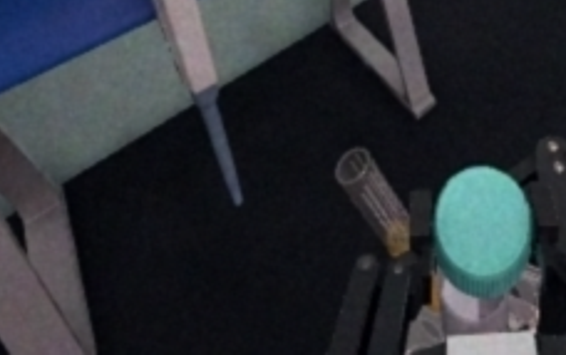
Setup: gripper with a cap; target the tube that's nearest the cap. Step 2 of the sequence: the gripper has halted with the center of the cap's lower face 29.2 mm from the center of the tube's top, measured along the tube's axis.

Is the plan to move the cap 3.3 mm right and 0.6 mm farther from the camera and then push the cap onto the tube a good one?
No. That move goes the wrong way. Tilt the cap's upper end 6° farther from the camera, pivoting on its leading end. Shift the cap 3.3 mm left and 0.6 mm farther from the camera. Then push it straight on.
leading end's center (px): (482, 234)
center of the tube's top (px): (473, 274)
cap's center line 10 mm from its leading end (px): (482, 222)
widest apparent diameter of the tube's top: 91 px
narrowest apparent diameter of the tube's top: 73 px
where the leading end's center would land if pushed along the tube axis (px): (482, 276)
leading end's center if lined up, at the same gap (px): (472, 232)
